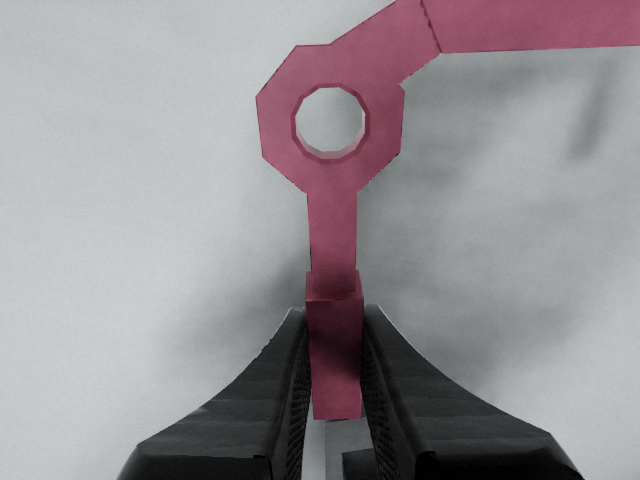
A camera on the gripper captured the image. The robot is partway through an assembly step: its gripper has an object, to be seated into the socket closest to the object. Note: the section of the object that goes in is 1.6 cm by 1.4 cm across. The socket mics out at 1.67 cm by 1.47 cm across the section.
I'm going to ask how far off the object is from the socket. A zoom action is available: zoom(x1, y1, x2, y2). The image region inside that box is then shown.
zoom(160, 150, 490, 480)
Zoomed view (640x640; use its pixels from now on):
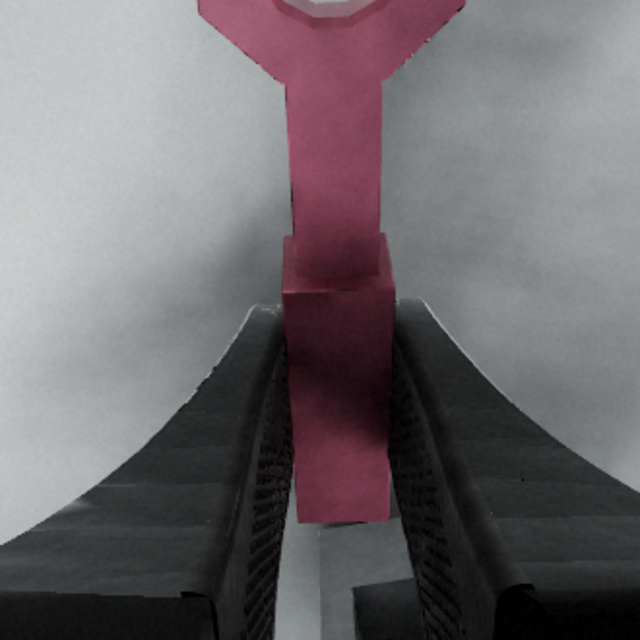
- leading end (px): (341, 488)
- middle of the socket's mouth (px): (396, 610)
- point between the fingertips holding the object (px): (338, 346)
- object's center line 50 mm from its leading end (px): (336, 270)
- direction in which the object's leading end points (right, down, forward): [0.04, 0.87, 0.50]
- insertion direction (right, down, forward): [0.18, 0.96, 0.20]
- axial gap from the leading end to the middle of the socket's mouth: 27 mm
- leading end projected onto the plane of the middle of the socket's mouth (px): (365, 613)
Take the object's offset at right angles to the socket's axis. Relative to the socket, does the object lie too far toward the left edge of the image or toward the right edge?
It lies too far toward the left edge.
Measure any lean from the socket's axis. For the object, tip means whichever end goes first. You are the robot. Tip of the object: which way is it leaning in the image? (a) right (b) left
b
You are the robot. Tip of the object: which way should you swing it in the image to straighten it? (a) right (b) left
a
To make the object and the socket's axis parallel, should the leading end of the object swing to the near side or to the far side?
near side
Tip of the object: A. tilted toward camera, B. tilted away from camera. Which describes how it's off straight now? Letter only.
B
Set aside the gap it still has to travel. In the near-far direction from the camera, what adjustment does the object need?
Move it nearer the camera.
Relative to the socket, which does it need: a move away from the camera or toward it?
toward
